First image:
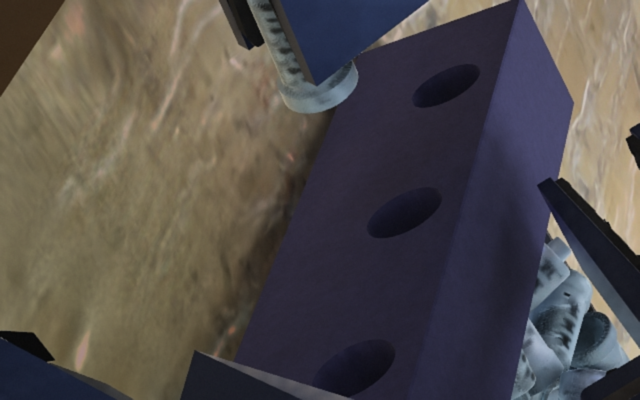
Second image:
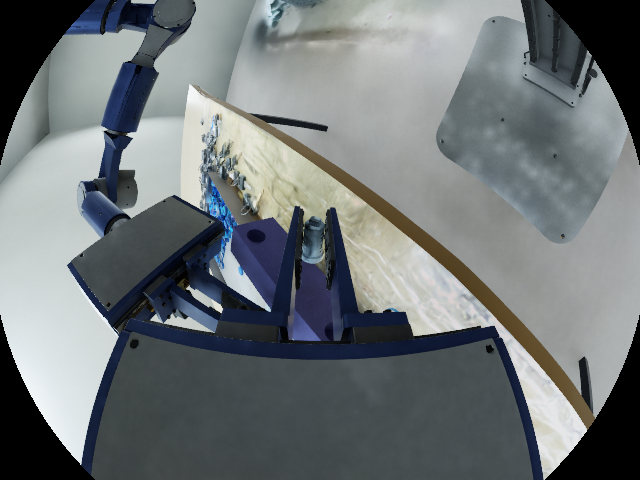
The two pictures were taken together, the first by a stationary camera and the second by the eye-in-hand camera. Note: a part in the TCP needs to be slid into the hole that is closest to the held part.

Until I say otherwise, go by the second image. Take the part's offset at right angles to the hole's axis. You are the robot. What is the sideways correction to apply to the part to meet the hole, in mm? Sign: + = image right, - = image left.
-7.4 mm
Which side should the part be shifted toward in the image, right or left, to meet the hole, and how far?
Left, 7.4 mm
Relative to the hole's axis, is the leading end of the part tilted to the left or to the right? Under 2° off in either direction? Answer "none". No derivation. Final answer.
right
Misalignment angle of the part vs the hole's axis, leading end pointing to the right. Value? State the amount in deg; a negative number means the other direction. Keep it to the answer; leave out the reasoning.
15
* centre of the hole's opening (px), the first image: (404, 212)
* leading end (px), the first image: (321, 88)
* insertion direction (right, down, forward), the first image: [0.45, 0.80, 0.41]
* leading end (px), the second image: (311, 255)
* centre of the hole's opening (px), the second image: (290, 279)
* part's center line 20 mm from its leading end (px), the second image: (313, 234)
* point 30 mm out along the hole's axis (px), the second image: (300, 256)
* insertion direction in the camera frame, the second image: [-0.34, 0.72, 0.61]
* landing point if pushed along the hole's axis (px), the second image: (299, 281)
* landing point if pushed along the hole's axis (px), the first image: (386, 206)
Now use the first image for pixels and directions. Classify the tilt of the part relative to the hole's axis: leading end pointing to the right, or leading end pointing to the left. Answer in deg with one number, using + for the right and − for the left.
-4
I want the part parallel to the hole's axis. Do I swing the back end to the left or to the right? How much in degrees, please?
4° left
